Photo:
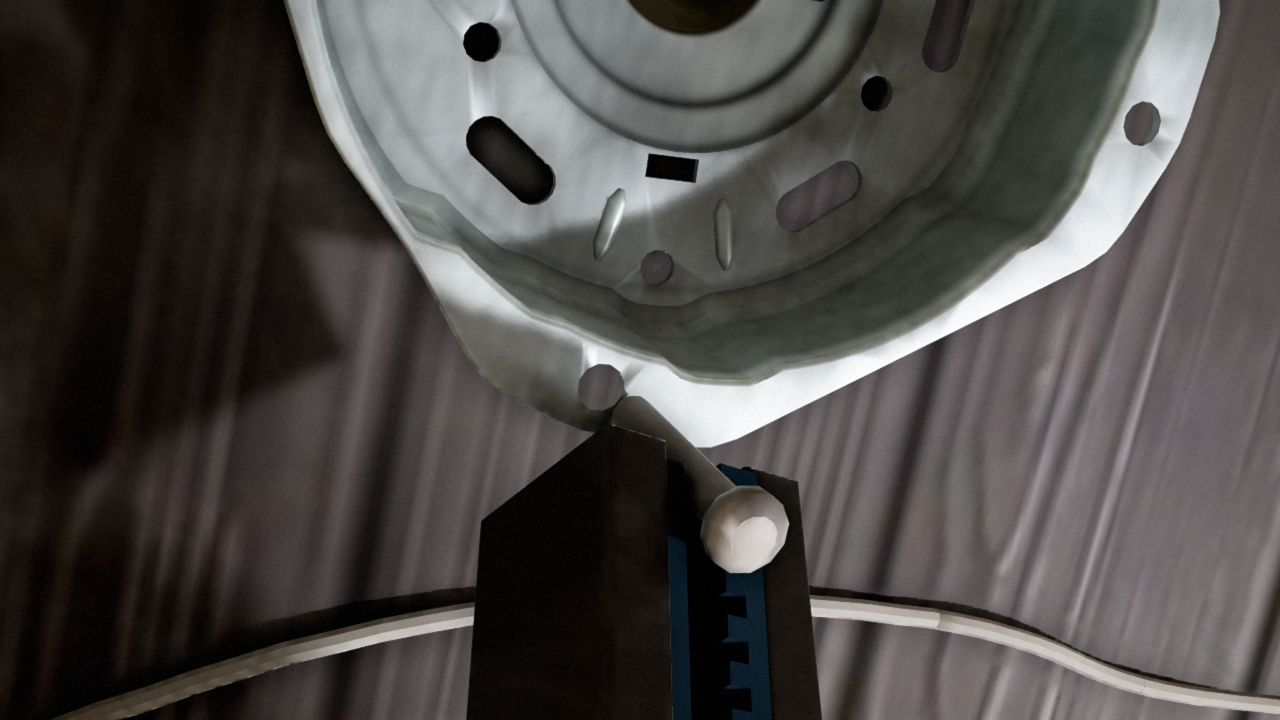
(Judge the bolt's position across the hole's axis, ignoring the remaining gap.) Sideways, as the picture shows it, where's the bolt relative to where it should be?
Too far right
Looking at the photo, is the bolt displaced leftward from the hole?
No
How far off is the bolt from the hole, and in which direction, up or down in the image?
2.4 mm down
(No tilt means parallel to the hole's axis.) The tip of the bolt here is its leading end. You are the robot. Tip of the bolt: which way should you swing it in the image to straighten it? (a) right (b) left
a
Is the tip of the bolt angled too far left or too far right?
Too far left
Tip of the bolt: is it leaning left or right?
Left.
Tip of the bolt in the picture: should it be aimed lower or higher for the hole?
lower
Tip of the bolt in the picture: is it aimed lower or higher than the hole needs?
higher
